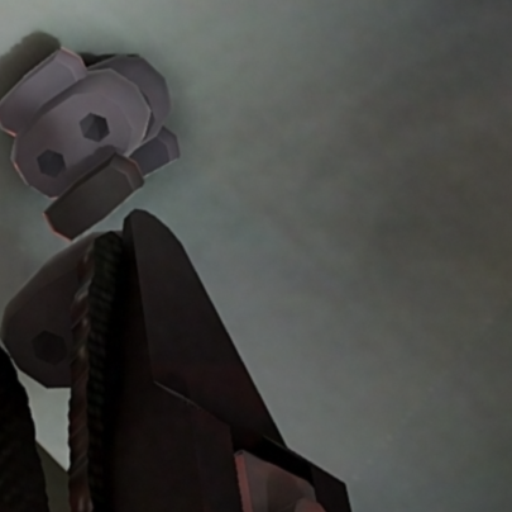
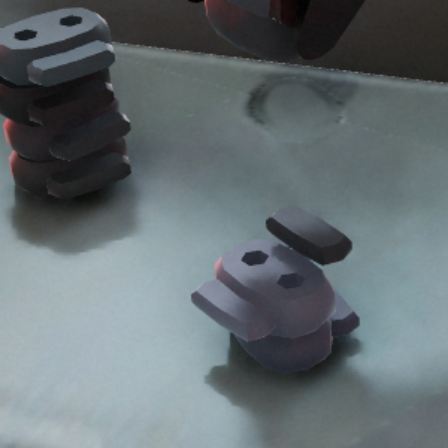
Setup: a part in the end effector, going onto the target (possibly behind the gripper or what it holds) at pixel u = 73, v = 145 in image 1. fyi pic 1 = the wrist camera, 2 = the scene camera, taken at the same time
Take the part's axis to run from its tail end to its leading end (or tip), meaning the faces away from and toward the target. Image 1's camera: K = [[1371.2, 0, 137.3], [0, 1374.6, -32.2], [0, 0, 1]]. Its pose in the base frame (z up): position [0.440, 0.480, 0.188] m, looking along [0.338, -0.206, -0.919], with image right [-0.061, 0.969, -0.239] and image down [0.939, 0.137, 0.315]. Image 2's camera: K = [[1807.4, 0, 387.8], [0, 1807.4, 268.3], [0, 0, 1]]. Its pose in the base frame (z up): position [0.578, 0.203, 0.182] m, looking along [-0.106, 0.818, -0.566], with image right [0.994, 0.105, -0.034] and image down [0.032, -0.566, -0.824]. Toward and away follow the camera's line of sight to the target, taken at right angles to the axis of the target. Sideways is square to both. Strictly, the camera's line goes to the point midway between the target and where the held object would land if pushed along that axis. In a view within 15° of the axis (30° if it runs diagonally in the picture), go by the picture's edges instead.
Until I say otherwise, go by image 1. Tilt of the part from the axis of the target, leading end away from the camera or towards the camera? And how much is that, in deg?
1 degree towards
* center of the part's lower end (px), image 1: (95, 293)
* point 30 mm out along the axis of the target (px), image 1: (2, 253)
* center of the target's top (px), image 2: (272, 269)
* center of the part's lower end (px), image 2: (268, 34)
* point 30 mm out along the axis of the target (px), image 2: (258, 103)
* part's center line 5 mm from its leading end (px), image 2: (266, 5)
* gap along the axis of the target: 34.8 mm
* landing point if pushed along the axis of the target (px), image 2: (283, 224)
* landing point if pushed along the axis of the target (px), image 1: (162, 159)

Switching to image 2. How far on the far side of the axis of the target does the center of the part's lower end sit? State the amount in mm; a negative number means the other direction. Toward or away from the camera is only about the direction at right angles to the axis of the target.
12.7

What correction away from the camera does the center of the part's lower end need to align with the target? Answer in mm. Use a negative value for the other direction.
-12.7
